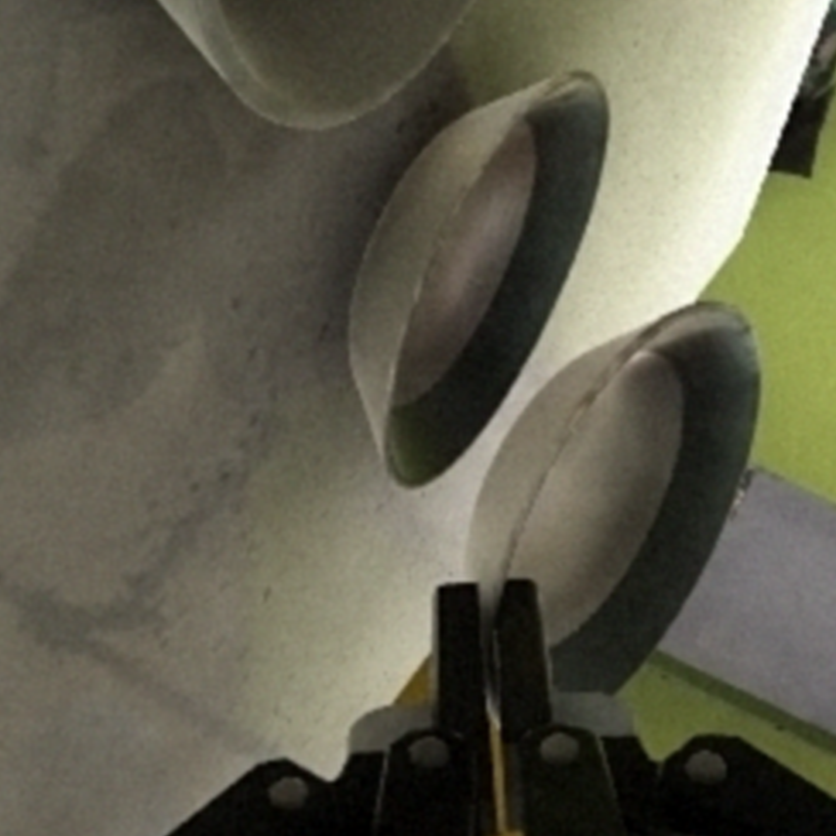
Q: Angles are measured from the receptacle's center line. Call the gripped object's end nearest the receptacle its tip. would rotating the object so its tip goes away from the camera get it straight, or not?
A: no

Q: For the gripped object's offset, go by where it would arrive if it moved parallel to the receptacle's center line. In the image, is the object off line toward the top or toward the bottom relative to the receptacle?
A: Toward the bottom

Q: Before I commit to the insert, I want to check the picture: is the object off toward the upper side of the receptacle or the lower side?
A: It's off toward the lower side in the picture.
